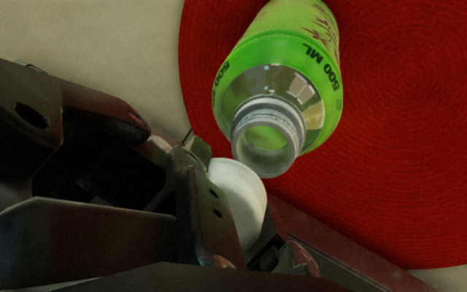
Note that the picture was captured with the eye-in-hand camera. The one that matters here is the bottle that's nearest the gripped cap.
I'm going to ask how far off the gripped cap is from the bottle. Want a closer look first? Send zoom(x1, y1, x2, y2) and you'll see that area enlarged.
zoom(160, 90, 340, 270)
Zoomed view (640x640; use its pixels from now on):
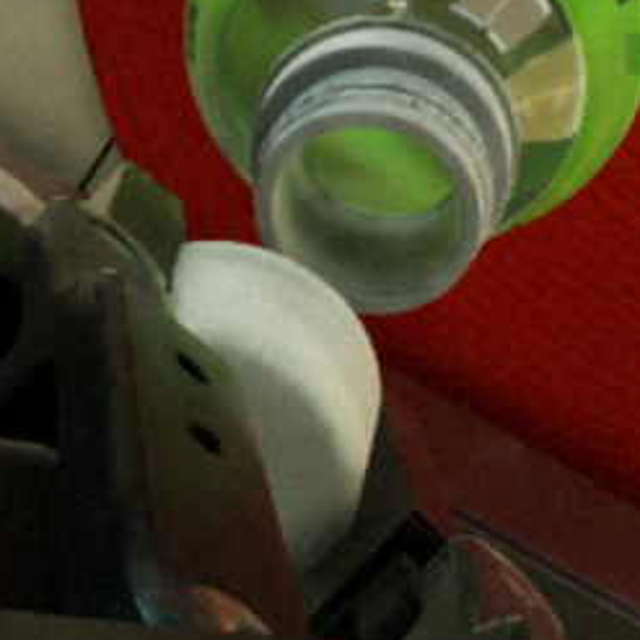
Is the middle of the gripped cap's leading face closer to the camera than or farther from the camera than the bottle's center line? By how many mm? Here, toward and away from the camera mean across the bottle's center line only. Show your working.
Leading end at (228, 373), bottle at (365, 216)
Gap along the axis ≈ 27.8 mm
Pushed straight on, it lands at (277, 243)
Its miss has a component of 52.8 px farther from the camera
Scale that way ≈ 7.95 px/mm
Offset = 52.8 / 7.95 = 6.6 mm
So: farther, 6.6 mm
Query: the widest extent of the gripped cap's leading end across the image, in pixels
308 px
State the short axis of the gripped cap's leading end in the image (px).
258 px
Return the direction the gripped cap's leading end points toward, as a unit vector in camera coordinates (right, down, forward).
[0.17, -0.42, 0.89]
